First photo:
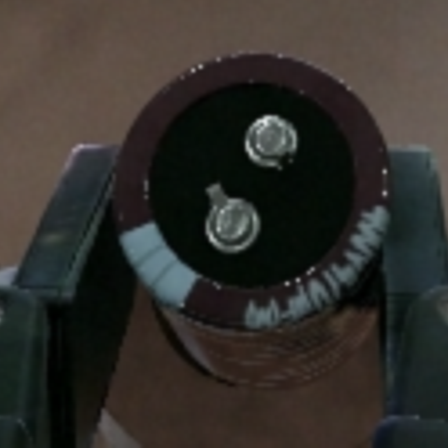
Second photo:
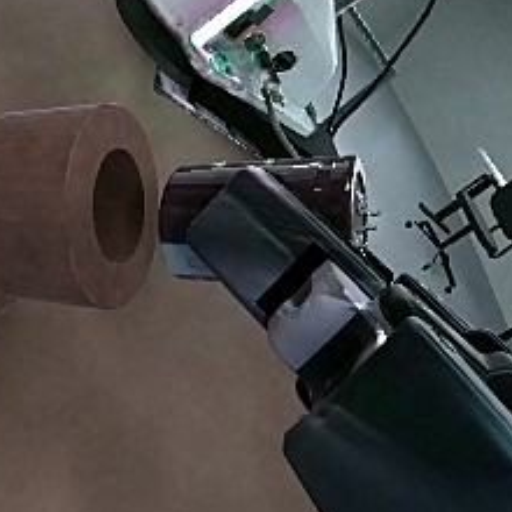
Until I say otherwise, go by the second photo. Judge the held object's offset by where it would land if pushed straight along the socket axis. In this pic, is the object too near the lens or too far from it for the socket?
Too far
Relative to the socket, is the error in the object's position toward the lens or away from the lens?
Away from the lens
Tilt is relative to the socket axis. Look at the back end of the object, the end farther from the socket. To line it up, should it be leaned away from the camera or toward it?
Away
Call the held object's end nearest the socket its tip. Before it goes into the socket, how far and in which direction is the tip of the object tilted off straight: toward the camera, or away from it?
9° away from the camera
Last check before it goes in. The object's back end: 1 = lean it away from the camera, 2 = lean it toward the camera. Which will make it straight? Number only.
1
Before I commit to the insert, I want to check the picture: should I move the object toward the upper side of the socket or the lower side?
Move it toward the upper side in the picture.
